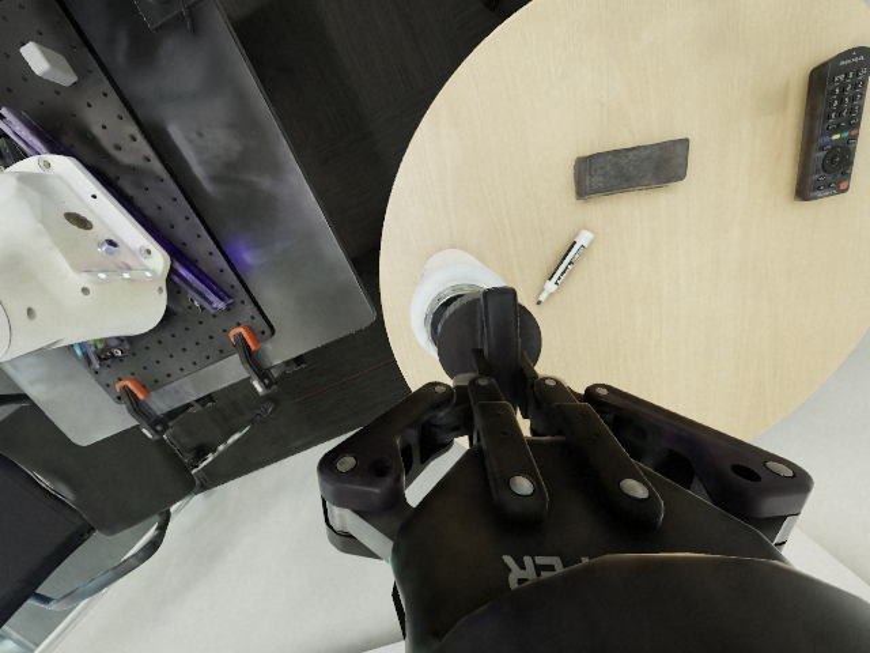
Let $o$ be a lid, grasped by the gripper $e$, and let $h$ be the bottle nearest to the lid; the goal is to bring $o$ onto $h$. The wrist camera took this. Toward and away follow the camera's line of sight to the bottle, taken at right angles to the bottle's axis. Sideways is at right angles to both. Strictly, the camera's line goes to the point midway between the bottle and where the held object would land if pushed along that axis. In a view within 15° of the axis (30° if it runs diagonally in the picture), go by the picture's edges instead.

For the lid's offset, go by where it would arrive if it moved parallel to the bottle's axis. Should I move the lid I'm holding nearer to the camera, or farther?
I should move it nearer.

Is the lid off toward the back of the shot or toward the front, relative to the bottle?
Toward the back

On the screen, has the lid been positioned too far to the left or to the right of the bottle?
It has been positioned too far to the right.

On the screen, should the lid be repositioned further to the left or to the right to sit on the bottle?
It should be repositioned further to the left.

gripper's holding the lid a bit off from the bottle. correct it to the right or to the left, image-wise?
to the left
